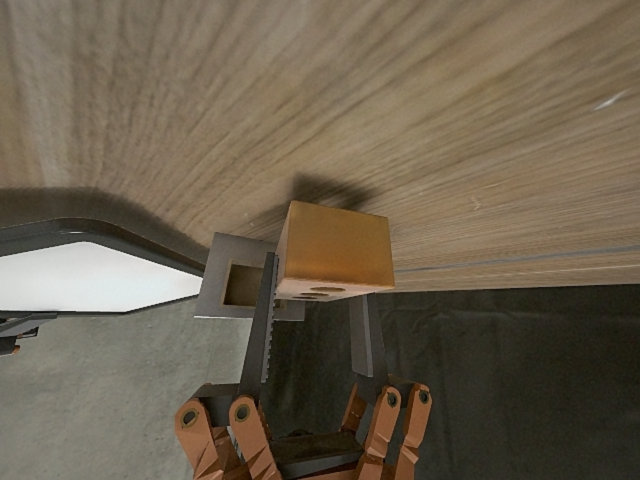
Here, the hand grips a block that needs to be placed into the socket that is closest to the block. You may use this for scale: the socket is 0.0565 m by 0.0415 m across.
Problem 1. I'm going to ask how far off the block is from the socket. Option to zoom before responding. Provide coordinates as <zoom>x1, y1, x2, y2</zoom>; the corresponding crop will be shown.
<zoom>170, 150, 470, 450</zoom>
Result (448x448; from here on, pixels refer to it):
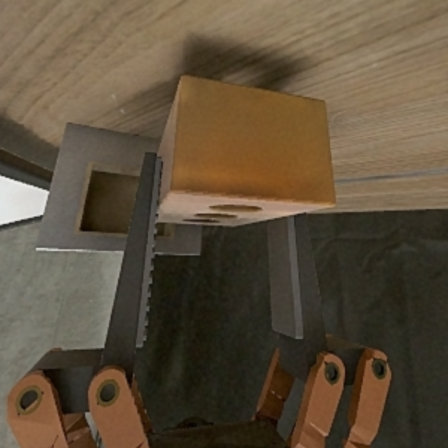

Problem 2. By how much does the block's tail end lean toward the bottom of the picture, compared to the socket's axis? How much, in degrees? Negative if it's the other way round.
-1

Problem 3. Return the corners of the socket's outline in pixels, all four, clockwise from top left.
(92, 164), (176, 175), (170, 236), (78, 231)

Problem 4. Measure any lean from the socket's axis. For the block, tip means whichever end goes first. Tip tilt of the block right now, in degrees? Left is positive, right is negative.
-8°

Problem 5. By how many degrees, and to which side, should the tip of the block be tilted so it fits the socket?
8° to the left

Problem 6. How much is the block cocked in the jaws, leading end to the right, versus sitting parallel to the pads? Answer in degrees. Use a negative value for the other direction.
0

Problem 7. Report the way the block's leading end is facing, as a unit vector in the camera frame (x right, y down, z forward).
[-0.29, 0.34, 0.90]

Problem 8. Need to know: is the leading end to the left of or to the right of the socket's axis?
Right

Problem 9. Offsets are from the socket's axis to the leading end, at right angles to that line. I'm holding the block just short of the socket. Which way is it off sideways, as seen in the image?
Right.

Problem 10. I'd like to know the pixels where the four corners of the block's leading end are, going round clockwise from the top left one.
(155, 158), (236, 167), (235, 226), (147, 221)

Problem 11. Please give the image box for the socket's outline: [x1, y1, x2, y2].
[78, 164, 176, 236]

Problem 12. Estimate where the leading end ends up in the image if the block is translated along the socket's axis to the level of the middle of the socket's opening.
(179, 199)

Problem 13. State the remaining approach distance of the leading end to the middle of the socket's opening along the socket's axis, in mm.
Unclear from nearly end-on: about 19 to 41 mm. A side view would help.

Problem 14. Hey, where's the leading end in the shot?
(195, 192)

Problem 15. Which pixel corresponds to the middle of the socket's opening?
(132, 200)
